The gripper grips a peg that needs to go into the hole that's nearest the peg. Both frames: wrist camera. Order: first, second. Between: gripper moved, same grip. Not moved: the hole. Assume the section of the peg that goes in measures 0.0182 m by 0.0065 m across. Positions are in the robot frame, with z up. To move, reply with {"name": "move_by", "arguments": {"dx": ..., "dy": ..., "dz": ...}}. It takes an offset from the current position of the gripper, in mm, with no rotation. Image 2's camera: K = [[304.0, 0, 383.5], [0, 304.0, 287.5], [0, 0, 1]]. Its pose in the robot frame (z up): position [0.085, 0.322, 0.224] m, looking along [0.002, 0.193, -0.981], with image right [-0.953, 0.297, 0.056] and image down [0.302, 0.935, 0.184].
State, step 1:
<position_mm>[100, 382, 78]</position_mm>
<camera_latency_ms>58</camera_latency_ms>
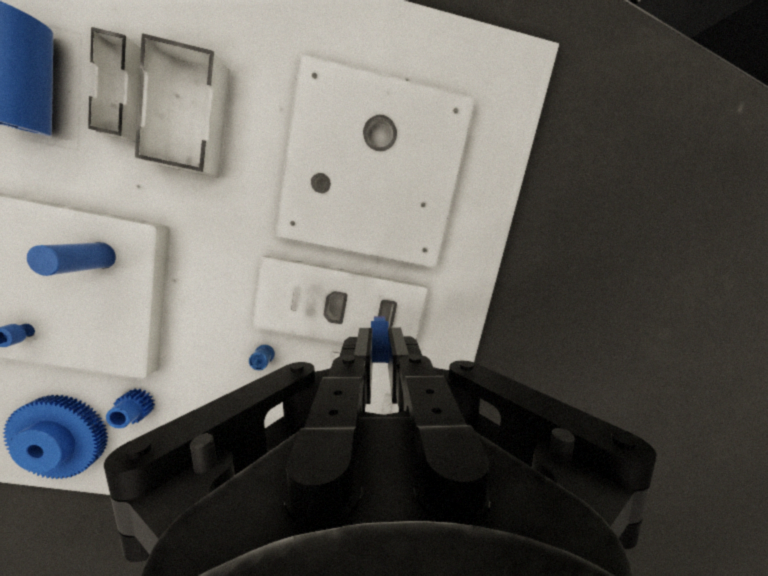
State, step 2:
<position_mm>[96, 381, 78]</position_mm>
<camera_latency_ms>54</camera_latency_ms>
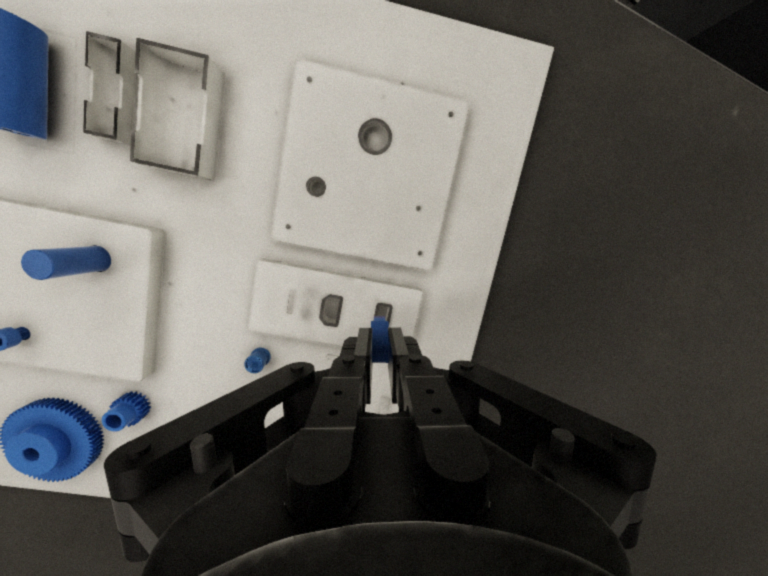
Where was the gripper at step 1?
[100, 382, 78]
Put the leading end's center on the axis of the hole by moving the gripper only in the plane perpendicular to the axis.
{"name": "move_by", "arguments": {"dx": -2, "dy": 6, "dz": 0}}
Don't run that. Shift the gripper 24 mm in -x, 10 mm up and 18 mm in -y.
{"name": "move_by", "arguments": {"dx": -24, "dy": -18, "dz": 10}}
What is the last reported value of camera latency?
54 ms
